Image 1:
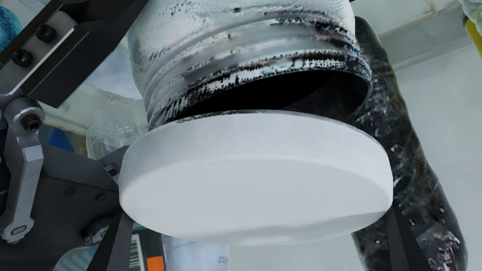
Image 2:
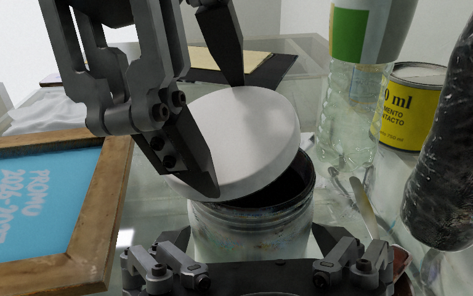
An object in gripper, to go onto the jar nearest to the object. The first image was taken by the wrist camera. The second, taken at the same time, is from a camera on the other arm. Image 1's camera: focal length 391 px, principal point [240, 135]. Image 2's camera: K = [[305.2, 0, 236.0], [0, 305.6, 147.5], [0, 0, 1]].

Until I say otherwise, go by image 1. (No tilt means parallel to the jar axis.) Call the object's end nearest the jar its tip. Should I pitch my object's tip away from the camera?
No.
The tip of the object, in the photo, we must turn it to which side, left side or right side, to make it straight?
left
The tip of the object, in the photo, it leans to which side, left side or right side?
right
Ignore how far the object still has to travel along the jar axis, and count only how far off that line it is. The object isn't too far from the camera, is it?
No, it isn't.
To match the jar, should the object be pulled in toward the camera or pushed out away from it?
Pushed out
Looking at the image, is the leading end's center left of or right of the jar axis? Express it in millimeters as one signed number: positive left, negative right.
8.6
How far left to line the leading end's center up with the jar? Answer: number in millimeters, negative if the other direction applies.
-8.6
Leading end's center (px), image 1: [254, 179]
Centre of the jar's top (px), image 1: [264, 126]
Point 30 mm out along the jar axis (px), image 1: [285, 201]
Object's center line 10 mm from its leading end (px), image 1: [254, 207]
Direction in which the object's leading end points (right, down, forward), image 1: [0.01, -0.87, 0.49]
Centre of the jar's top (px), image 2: [250, 164]
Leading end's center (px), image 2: [228, 143]
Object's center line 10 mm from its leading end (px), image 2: [224, 131]
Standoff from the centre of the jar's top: 21.5 mm
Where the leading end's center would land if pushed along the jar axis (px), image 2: [230, 171]
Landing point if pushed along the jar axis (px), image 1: [239, 121]
